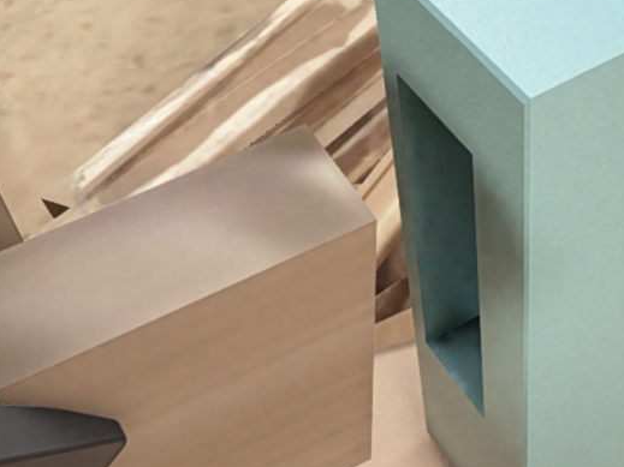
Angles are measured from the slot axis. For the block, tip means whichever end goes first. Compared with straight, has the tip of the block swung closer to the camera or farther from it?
farther
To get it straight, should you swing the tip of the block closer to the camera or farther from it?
closer
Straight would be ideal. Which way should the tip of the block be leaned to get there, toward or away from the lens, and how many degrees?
Toward the lens, 4°
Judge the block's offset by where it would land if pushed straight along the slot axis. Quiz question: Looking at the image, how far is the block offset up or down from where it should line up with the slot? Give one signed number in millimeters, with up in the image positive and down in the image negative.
+1.0 mm
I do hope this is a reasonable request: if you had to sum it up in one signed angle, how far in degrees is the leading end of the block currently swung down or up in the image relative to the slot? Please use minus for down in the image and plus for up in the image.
-2°
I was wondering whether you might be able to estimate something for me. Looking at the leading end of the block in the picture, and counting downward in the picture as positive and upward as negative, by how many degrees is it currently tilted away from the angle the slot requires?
+2°
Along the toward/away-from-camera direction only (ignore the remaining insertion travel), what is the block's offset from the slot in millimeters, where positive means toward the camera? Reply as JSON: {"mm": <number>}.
{"mm": 3.5}
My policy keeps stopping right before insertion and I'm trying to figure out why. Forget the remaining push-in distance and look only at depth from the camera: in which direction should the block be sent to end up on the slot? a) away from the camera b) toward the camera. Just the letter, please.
a
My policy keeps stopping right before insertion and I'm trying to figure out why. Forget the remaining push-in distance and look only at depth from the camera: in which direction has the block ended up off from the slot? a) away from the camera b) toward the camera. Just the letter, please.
b
